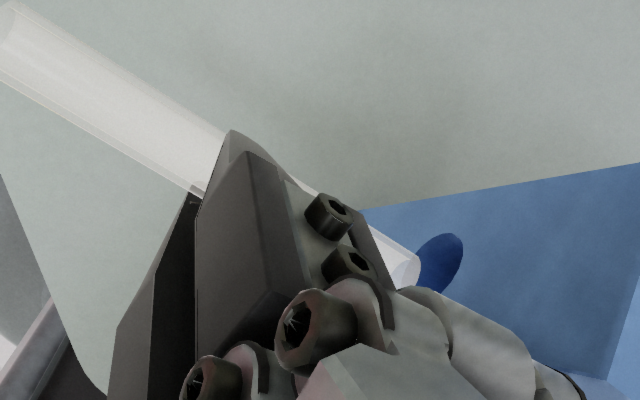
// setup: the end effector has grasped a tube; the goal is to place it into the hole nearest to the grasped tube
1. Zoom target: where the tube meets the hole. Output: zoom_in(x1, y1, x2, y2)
zoom_in(350, 160, 550, 360)
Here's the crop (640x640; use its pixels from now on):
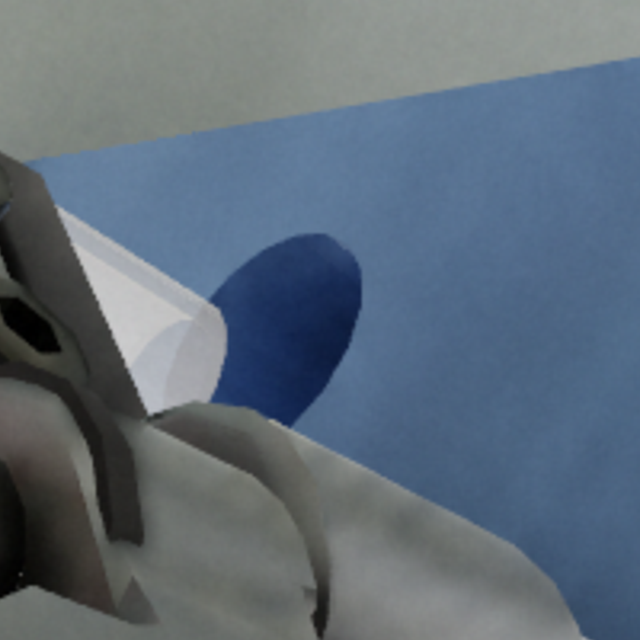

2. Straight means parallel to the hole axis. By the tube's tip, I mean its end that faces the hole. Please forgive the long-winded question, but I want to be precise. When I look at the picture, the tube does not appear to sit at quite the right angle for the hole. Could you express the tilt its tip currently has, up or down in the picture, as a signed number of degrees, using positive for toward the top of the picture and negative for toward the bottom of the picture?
+4°

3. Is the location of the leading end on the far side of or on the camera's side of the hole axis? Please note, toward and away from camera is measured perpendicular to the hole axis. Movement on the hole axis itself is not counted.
Far side

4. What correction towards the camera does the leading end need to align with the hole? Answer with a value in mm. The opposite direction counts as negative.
3.5

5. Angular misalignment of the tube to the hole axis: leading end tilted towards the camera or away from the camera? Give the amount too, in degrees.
Towards, 1 deg

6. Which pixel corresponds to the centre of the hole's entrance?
(257, 346)

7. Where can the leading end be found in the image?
(160, 384)

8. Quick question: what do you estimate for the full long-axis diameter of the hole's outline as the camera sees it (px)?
269 px

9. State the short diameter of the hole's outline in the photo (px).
144 px

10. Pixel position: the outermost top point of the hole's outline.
(337, 237)

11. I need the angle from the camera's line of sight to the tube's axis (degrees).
61 deg

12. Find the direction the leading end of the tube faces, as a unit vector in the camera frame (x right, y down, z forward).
[0.81, 0.51, 0.30]

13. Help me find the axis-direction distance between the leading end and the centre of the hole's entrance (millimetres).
2.1 mm

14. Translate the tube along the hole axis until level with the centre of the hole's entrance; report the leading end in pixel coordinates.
(182, 400)

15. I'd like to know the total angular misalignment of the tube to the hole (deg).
4 deg
